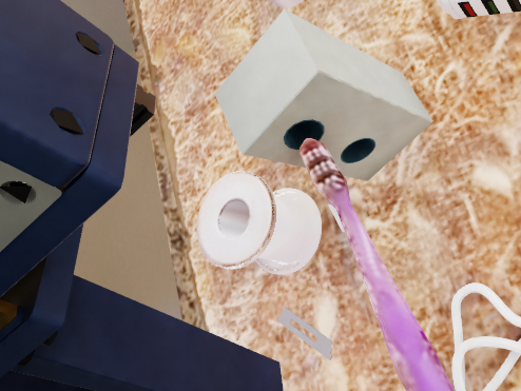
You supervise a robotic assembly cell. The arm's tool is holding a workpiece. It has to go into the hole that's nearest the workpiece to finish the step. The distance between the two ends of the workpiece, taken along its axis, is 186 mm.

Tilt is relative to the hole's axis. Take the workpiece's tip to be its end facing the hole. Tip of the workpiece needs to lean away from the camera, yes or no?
No
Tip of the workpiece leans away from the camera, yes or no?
Yes
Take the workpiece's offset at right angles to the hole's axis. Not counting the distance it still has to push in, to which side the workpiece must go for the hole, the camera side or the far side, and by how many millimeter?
To the camera side, 2.7 mm.
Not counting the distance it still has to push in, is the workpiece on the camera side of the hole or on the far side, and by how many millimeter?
On the far side, 2.7 mm.
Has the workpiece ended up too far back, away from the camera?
Yes
